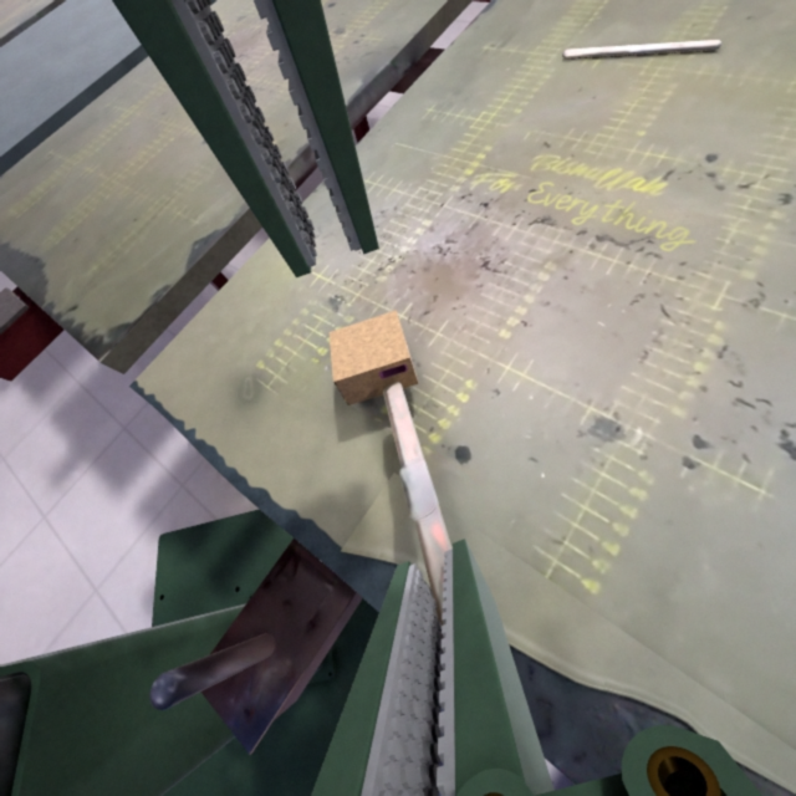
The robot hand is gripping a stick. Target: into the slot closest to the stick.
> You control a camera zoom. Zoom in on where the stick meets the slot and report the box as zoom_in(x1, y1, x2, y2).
zoom_in(320, 330, 450, 460)
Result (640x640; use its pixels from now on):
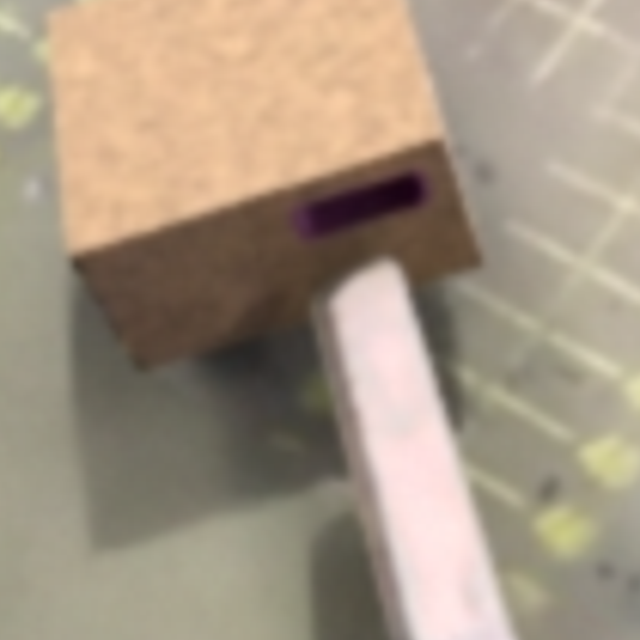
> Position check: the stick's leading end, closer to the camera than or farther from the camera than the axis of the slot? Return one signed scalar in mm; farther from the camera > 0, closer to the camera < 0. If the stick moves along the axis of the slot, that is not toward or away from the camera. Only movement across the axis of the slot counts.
4.8
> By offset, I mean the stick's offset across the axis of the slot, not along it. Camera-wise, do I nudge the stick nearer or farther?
nearer
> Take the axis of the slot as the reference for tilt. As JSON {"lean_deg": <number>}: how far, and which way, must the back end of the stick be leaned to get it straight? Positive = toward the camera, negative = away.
{"lean_deg": -6}
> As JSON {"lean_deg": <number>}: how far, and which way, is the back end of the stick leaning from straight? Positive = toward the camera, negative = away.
{"lean_deg": 6}
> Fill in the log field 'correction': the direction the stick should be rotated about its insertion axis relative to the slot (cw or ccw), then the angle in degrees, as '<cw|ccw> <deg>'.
cw 14
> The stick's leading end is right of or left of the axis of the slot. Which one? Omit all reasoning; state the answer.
left
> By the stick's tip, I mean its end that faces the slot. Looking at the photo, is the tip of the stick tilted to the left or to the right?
To the left.
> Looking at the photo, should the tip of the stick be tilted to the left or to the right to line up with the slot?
To the right.
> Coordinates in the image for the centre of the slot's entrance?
(361, 205)
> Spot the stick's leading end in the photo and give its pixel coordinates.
(351, 273)
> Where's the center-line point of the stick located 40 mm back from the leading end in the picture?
(425, 543)
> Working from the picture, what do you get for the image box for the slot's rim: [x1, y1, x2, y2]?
[295, 171, 426, 239]
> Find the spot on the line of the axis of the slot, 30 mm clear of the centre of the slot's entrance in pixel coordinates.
(411, 414)
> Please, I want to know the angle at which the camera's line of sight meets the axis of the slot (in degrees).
46°
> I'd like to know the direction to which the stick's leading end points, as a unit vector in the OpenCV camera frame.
[-0.19, -0.67, 0.72]
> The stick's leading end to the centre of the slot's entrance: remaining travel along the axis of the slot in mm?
5.2 mm
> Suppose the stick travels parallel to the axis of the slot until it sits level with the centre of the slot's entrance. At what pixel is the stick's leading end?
(343, 240)
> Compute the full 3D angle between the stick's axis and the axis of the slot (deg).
6°
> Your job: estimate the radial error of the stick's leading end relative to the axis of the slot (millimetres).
5.6 mm
